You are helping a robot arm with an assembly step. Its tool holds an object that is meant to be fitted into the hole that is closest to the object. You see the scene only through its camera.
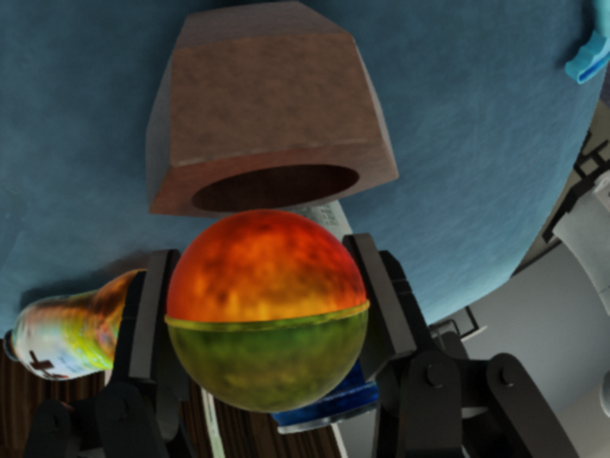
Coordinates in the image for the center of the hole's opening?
(275, 193)

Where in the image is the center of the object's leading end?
(259, 212)

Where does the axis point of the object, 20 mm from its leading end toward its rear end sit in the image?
(265, 292)

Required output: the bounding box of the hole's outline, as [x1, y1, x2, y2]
[190, 164, 359, 212]

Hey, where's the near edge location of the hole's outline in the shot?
(275, 166)

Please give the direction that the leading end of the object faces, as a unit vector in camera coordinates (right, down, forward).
[-0.09, -0.98, 0.17]

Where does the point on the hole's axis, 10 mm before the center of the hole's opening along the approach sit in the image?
(281, 229)

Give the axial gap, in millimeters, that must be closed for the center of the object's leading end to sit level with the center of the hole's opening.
5 mm

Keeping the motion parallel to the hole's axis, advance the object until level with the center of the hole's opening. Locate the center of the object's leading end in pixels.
(257, 192)

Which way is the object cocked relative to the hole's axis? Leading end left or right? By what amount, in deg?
5 degrees right

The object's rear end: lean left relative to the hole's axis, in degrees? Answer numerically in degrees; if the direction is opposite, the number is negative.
5

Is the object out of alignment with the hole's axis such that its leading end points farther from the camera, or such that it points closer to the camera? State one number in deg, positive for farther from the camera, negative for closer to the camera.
4

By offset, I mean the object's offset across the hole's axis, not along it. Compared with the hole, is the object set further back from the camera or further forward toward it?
Further forward

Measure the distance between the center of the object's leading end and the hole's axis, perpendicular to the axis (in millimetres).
6
